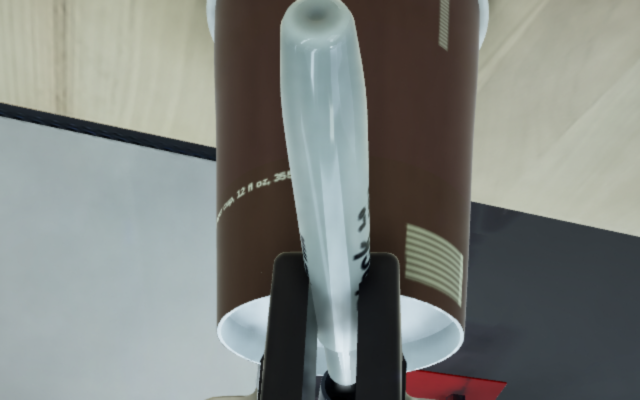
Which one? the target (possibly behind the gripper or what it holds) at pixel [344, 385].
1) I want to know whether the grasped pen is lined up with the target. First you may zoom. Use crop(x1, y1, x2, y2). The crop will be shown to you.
crop(290, 290, 400, 400)
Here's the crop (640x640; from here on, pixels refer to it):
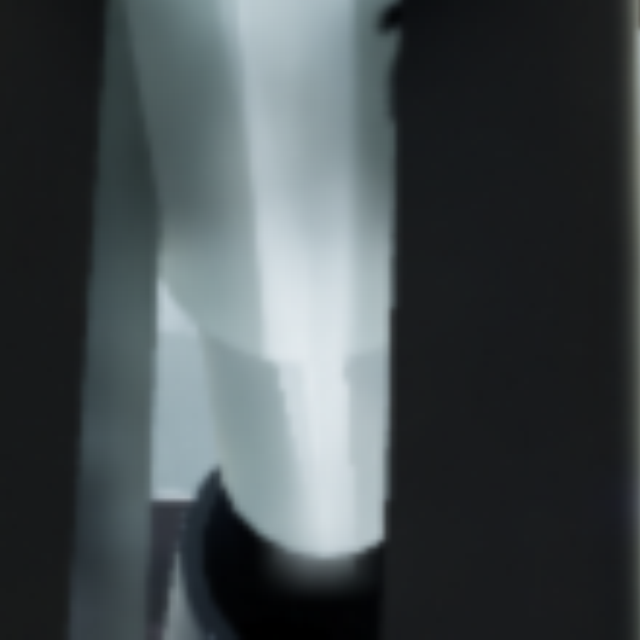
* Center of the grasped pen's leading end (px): (326, 448)
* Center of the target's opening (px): (315, 554)
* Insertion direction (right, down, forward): [-0.04, 0.52, 0.85]
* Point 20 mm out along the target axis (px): (348, 406)
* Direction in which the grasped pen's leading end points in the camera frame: [0.06, 0.52, 0.85]
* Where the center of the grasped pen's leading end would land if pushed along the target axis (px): (295, 591)
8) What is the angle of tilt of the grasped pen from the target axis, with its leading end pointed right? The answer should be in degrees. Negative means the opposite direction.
5
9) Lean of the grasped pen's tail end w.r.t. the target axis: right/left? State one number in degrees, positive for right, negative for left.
-5
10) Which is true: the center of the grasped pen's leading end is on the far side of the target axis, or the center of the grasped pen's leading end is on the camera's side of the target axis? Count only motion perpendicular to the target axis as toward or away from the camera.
Camera's side
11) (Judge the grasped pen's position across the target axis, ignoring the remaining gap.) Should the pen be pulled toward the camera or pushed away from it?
pushed
